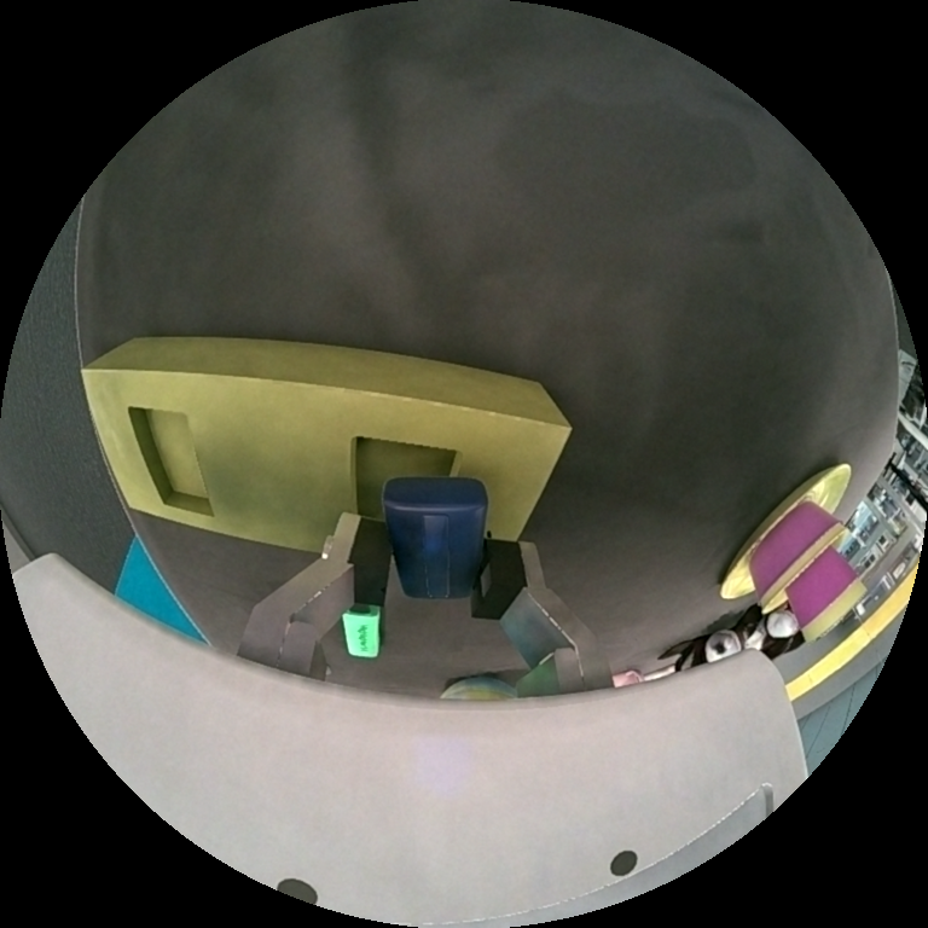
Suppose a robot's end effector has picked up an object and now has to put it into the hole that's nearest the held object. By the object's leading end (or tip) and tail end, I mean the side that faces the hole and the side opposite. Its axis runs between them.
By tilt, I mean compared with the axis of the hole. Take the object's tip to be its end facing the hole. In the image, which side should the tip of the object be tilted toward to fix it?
Left
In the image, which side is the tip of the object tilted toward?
Right
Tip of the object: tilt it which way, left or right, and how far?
4° to the left
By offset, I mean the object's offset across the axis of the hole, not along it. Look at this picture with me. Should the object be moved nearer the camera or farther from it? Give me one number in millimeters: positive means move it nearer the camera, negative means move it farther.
+3.7 mm
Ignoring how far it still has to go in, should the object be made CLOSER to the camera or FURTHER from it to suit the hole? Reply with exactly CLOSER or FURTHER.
CLOSER
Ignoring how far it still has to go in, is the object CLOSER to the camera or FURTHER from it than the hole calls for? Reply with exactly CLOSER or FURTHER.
FURTHER
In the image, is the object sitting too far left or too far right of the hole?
Right
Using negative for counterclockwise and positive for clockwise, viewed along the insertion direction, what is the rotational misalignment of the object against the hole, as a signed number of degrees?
-12°
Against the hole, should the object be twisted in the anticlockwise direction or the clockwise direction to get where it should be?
clockwise
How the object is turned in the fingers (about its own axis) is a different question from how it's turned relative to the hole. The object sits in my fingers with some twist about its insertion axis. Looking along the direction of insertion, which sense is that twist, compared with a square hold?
Counterclockwise
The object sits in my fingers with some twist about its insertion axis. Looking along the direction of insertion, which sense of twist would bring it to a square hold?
Clockwise
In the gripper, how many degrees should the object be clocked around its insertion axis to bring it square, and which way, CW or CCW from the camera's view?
13° CW
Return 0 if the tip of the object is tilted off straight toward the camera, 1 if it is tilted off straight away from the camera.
1
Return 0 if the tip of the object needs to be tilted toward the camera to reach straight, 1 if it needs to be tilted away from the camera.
0
